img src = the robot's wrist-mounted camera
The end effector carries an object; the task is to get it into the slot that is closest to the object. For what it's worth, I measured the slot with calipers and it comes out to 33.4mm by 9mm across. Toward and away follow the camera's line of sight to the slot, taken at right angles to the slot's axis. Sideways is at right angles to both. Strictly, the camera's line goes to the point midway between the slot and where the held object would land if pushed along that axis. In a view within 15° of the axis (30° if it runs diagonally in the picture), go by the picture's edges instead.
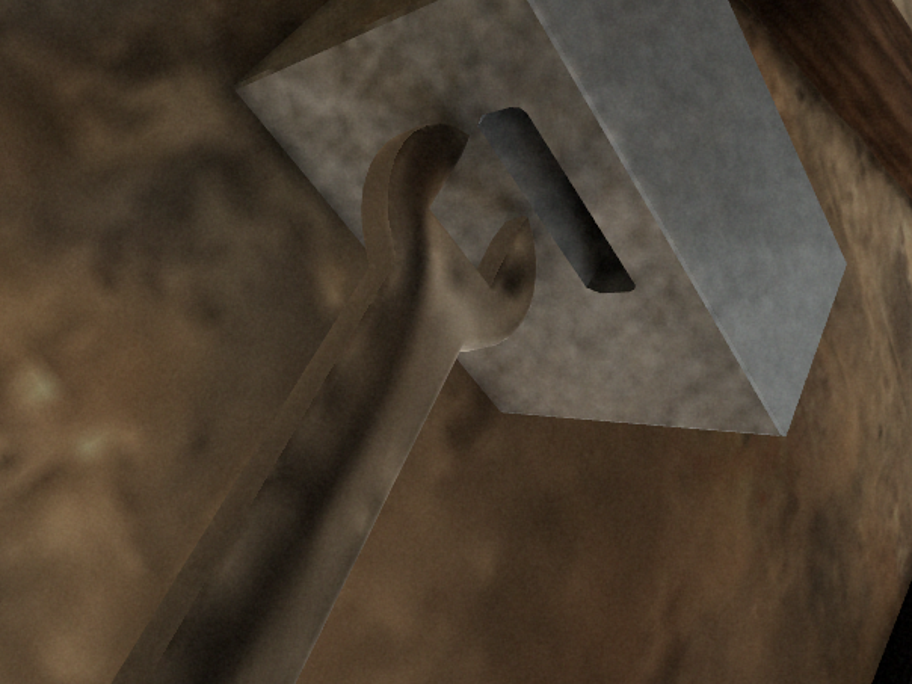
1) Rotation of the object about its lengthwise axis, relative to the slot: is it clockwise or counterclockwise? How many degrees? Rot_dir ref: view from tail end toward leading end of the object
Counterclockwise, 1°
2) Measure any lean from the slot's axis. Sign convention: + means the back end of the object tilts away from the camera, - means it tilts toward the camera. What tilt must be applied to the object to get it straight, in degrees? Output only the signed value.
+11
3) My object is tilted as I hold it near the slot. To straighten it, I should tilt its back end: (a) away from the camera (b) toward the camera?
a
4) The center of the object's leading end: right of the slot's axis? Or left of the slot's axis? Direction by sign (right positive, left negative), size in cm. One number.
-1.04
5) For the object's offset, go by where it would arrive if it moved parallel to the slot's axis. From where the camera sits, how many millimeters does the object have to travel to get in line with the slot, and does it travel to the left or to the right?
10.4 mm, to the right
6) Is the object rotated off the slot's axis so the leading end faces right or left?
Left
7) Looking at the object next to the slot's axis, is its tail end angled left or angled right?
Right
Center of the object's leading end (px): [487, 181]
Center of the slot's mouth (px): [559, 208]
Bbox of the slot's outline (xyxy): [479, 107, 634, 293]
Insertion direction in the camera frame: [0.47, -0.70, 0.54]
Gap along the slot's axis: 0.11 cm
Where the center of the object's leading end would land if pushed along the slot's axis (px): [490, 176]
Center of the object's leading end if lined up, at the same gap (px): [555, 213]
